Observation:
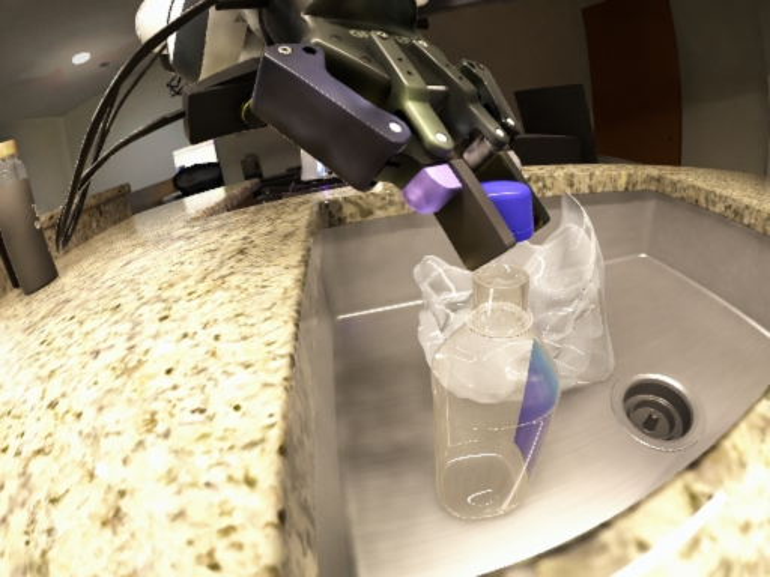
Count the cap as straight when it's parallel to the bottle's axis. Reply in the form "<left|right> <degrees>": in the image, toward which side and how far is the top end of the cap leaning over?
left 2
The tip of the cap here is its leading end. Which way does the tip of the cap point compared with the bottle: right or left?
Right
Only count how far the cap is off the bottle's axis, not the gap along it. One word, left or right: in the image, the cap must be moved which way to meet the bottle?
right
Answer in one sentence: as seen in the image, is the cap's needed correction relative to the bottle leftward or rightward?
Its needed correction is rightward.
